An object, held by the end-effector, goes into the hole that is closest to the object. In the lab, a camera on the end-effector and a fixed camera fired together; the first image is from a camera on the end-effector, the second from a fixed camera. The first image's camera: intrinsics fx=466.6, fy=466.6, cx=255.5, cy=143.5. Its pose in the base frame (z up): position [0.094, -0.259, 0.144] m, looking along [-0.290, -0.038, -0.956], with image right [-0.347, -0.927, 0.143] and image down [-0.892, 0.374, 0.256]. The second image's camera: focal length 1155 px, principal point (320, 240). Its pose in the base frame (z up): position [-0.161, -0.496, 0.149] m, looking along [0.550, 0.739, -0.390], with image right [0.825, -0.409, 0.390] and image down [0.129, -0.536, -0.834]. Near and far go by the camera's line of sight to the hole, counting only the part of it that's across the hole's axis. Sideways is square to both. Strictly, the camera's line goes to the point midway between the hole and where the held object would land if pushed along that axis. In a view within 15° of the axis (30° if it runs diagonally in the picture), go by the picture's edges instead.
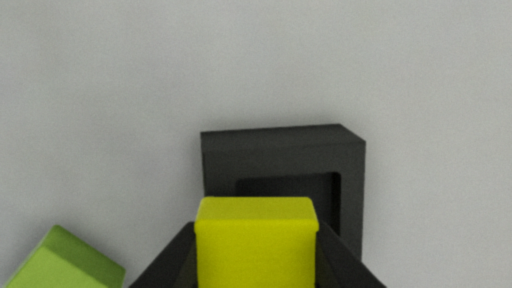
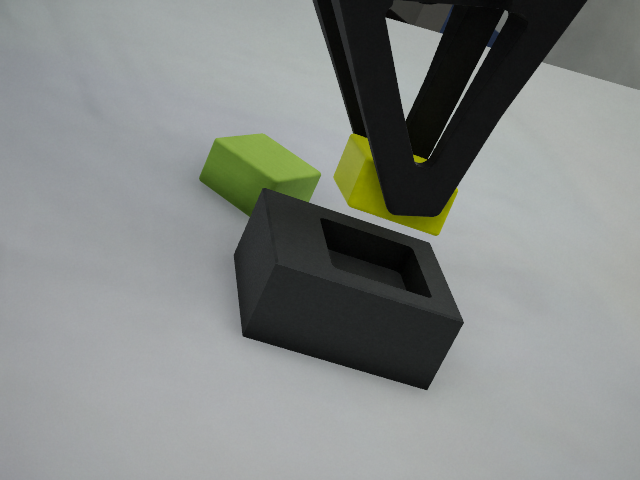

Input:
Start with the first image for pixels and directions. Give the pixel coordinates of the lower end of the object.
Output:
(256, 246)

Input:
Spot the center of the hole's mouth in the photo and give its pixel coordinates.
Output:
(289, 225)

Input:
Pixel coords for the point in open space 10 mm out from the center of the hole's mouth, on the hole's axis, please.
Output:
(297, 241)

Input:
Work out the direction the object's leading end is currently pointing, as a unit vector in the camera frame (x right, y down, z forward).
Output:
[0.00, -0.27, 0.96]

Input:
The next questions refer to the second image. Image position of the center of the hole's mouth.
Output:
(374, 256)

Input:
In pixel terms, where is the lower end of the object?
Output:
(383, 207)

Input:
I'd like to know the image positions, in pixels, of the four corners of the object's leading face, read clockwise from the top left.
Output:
(331, 177), (417, 207), (439, 238), (346, 207)

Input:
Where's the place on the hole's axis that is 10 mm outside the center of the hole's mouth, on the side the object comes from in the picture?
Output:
(389, 227)

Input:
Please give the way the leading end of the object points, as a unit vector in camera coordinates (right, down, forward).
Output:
[-0.37, 0.89, 0.26]

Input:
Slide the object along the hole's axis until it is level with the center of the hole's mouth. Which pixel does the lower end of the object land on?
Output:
(368, 238)

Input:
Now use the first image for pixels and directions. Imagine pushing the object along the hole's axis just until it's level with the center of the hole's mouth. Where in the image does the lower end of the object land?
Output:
(250, 228)

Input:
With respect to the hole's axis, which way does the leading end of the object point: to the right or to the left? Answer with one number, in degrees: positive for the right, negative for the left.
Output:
+7.7

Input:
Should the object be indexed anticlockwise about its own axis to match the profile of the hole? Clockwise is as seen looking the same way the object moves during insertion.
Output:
Yes

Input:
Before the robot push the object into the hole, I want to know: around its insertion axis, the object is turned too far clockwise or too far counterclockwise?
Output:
Too far clockwise

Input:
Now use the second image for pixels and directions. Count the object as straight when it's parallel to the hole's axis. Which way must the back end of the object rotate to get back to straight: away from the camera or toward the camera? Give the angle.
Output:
Toward the camera, 7.5°
